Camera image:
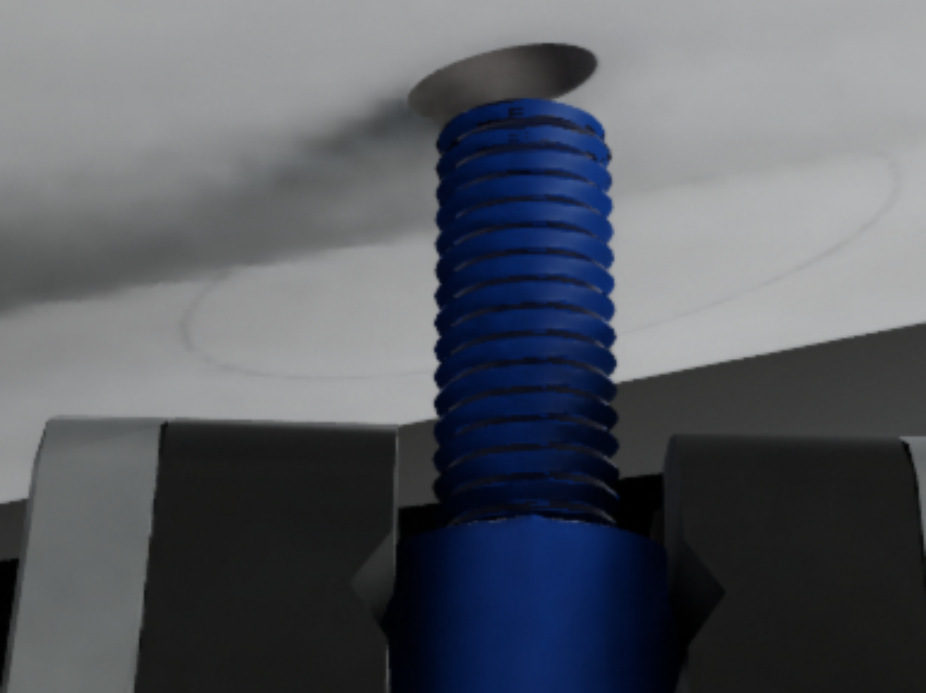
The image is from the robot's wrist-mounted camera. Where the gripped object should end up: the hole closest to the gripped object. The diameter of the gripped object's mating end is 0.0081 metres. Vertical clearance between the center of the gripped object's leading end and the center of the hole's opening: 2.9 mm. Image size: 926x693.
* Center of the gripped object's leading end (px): [523, 139]
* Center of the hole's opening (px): [502, 85]
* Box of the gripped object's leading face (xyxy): [436, 98, 611, 176]
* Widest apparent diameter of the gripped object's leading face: 174 px
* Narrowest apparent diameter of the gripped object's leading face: 78 px
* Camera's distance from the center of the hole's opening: 10.9 cm
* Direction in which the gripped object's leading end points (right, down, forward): [0.00, -0.89, 0.45]
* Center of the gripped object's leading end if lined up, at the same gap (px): [515, 142]
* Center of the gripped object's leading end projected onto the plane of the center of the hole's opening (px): [510, 81]
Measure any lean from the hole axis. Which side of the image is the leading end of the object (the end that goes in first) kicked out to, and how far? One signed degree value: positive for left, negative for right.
-11°
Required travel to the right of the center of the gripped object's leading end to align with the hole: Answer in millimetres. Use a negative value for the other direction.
0
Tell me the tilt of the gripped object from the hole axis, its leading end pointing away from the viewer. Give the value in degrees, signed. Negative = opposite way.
9
